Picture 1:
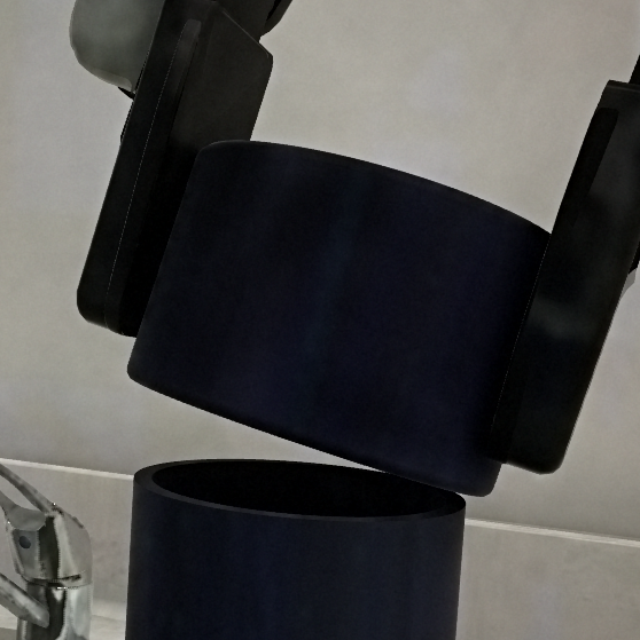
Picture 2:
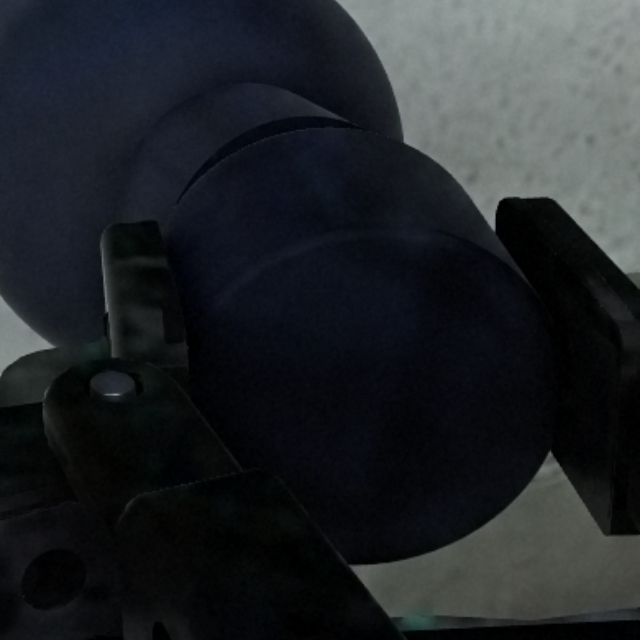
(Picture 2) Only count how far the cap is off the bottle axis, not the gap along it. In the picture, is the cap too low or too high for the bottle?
It's too low in the picture.
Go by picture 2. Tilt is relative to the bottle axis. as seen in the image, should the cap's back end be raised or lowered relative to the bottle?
it should be raised.
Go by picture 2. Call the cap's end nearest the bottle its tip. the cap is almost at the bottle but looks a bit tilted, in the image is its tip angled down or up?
its tip is angled up.
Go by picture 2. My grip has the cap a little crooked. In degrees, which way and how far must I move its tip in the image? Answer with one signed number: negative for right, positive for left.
12°
